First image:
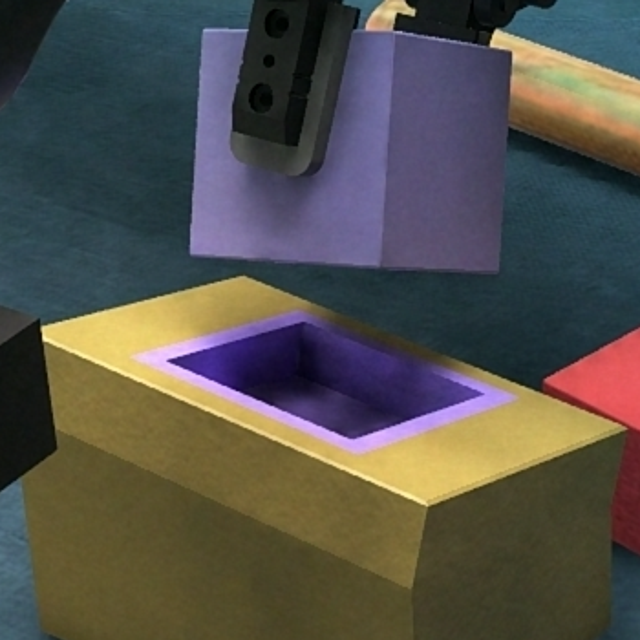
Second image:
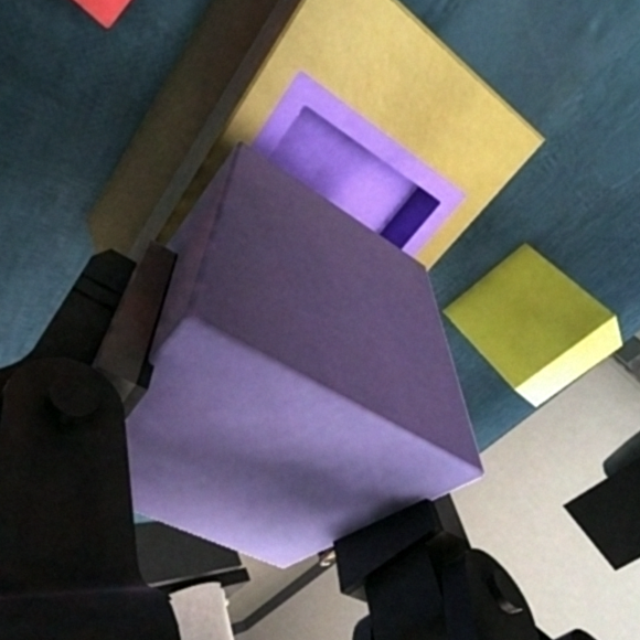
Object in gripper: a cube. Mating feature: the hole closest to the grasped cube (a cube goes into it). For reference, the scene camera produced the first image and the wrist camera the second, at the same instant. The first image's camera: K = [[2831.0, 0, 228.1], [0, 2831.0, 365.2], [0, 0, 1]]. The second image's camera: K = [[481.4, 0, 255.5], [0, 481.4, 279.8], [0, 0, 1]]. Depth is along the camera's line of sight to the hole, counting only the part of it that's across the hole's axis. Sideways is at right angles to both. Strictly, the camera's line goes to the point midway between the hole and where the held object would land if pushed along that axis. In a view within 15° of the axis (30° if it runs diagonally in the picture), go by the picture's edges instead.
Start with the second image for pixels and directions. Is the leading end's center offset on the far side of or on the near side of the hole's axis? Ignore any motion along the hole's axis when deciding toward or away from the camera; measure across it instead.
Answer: Near side
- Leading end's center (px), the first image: [345, 265]
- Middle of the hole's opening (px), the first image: [326, 377]
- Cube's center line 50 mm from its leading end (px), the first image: [359, 39]
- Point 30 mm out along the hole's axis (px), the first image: [349, 248]
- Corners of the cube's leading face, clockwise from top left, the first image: [187, 256], [315, 262], [499, 274], [378, 269]
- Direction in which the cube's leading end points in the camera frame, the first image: [-0.06, 1.00, 0.05]
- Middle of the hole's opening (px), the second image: [320, 234]
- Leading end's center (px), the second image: [271, 279]
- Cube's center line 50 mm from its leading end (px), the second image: [248, 478]
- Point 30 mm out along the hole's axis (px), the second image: [360, 294]
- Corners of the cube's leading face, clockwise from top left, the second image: [240, 138], [426, 265], [292, 376], [133, 292]
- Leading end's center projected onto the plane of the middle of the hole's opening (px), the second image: [255, 240]
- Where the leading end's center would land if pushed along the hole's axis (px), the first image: [330, 349]
